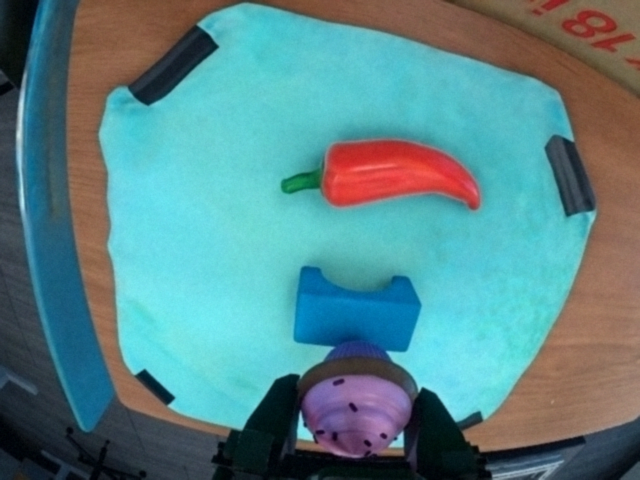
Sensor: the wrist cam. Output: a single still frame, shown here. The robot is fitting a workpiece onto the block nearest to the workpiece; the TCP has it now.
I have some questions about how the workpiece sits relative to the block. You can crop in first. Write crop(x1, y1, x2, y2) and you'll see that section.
crop(220, 190, 510, 480)
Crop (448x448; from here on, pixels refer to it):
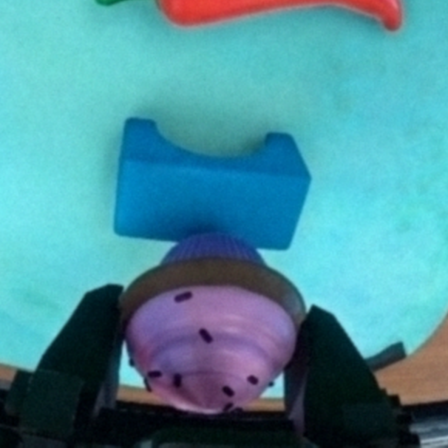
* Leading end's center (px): x=212, y=267
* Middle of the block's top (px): x=212, y=211
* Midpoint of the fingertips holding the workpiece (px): x=209, y=316
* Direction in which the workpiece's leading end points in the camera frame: [0.11, -0.38, 0.92]
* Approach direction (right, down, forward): [0.03, -0.38, 0.92]
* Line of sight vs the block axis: 37.9°

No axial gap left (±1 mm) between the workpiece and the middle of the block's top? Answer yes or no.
No
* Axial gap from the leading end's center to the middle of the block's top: 10 mm
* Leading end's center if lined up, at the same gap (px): x=214, y=231
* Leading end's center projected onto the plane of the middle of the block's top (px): x=211, y=247

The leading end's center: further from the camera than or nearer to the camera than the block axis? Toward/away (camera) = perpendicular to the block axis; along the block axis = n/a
Further

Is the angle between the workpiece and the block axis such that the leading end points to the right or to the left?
Right

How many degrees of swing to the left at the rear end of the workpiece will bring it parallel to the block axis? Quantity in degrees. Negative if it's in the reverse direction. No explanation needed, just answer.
-4.3
